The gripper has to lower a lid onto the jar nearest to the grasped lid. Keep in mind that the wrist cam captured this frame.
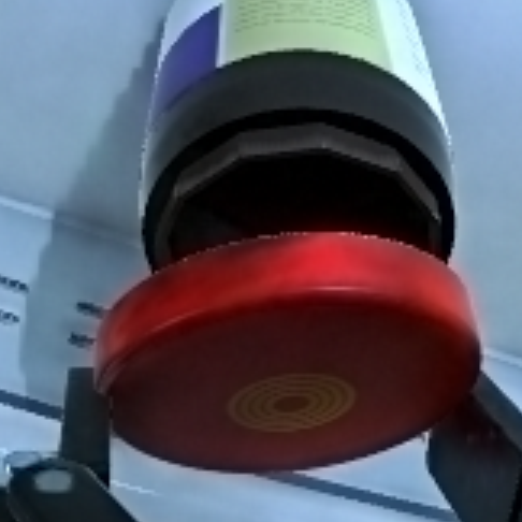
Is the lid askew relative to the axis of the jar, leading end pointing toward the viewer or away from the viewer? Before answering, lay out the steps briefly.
If it were straight, the lid would be seen about 48° from end-on
It's seen about 61° from end-on
Its tail end leans 61 - 48 = 13° away from the viewer, so its leading end points toward the viewer
Answer: toward

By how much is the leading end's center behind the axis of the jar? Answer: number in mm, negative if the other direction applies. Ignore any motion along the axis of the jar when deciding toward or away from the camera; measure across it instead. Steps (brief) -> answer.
Leading end at [285, 345], jar at [299, 267]
Gap along the axis ≈ 27.6 mm
Pushed straight on, it lands at [286, 236]
Its miss has a component of 31.2 px toward the viewer
Scale that way ≈ 3.87 px/mm
Offset = 31.2 / 3.87 = 8.1 mm
Answer: -8.1

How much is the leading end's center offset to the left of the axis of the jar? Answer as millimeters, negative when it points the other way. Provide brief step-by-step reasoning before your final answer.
Leading end at [285, 345], jar at [299, 267]
Gap along the axis ≈ 27.6 mm
Pushed straight on, it lands at [286, 236]
Its miss has a component of 13.4 px to the left
Scale that way ≈ 5.17 px/mm
Offset = 13.4 / 5.17 = 2.6 mm
Answer: 2.6

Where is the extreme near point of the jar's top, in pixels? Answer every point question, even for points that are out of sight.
[298, 147]

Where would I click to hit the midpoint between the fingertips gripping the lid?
[268, 407]

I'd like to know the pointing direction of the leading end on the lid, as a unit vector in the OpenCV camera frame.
[0.04, -0.78, 0.63]

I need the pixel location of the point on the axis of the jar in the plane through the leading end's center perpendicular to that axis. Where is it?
[300, 376]
